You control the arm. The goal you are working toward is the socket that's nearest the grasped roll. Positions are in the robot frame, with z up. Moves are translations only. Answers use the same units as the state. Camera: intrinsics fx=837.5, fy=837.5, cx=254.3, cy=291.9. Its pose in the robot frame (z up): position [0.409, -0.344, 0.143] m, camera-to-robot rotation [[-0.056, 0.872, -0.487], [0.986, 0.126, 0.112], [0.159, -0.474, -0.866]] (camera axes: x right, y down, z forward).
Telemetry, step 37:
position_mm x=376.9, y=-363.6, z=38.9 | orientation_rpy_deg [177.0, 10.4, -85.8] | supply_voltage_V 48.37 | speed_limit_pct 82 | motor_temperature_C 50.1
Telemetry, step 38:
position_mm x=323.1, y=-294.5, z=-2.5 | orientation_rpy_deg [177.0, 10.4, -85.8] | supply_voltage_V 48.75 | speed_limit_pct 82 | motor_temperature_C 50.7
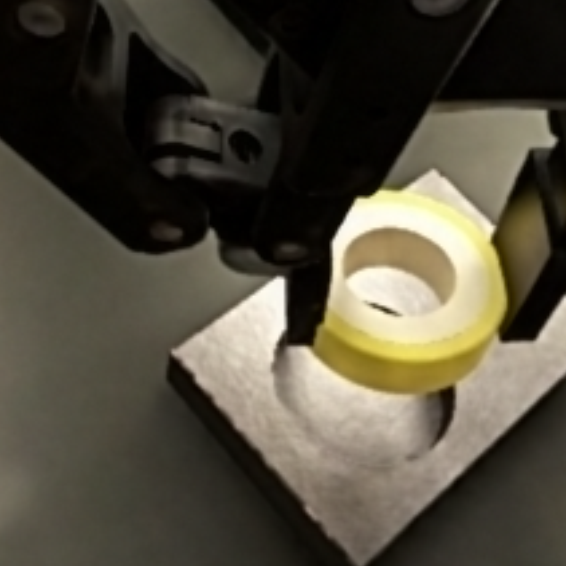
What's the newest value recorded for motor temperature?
50.7 C

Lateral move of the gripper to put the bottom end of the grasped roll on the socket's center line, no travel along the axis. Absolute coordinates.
x=327.0, y=-292.0, z=-2.5
